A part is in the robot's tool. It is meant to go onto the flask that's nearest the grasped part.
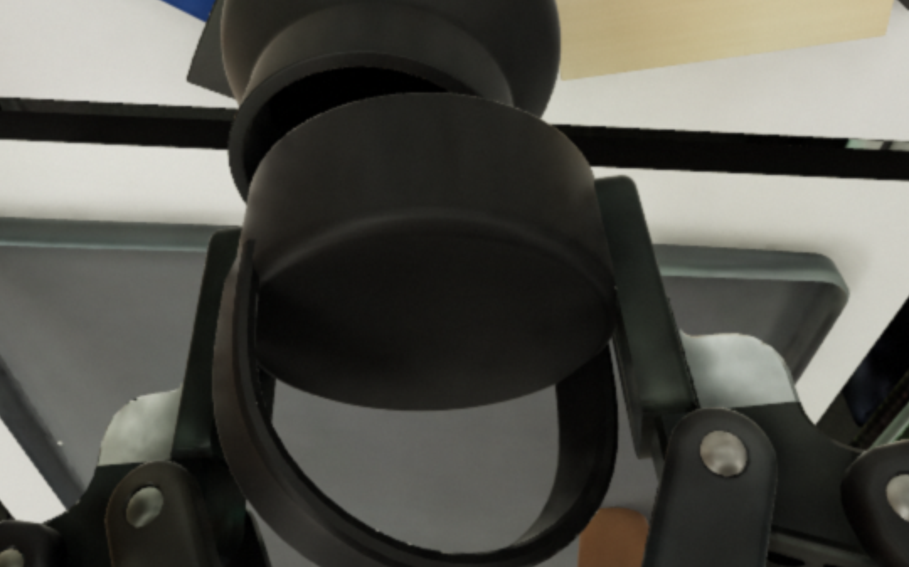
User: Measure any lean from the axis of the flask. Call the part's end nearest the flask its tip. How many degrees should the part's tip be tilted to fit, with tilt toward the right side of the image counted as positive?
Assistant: 4°
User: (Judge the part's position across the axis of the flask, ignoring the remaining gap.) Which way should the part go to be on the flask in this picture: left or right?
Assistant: left
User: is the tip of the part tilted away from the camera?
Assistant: no
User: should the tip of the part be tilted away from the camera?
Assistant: yes
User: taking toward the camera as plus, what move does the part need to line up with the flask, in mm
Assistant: +1.8 mm
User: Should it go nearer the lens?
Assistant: Yes
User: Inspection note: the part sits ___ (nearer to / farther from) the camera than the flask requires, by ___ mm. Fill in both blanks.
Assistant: Farther from, 1.8 mm
